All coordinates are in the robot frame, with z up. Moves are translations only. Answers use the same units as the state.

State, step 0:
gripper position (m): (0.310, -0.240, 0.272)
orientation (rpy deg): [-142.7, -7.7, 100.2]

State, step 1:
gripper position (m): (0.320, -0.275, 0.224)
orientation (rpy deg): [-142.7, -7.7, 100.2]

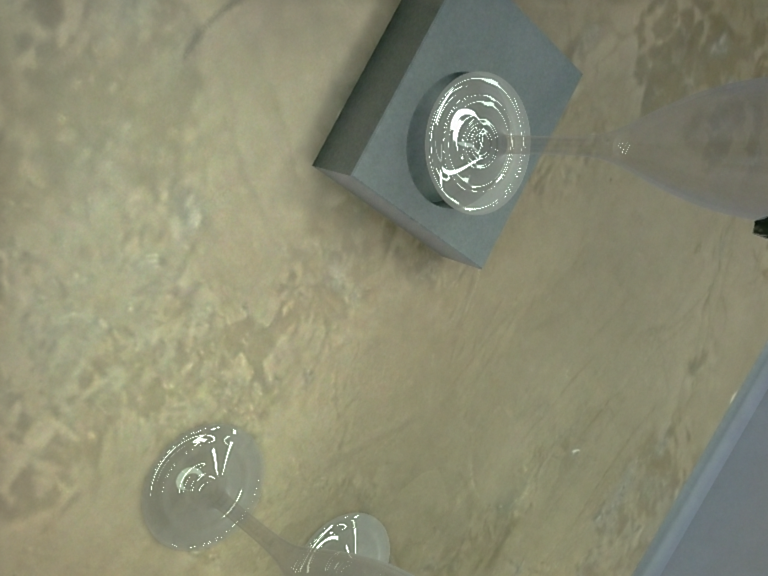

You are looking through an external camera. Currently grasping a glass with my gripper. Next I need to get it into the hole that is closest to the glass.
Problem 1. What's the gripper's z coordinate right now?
0.224
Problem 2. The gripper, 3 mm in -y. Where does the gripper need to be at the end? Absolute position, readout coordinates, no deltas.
(0.320, -0.278, 0.224)
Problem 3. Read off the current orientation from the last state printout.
[-142.7, -7.7, 100.2]
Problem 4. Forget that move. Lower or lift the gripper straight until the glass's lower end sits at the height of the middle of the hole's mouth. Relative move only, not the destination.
(0.000, 0.000, -0.027)
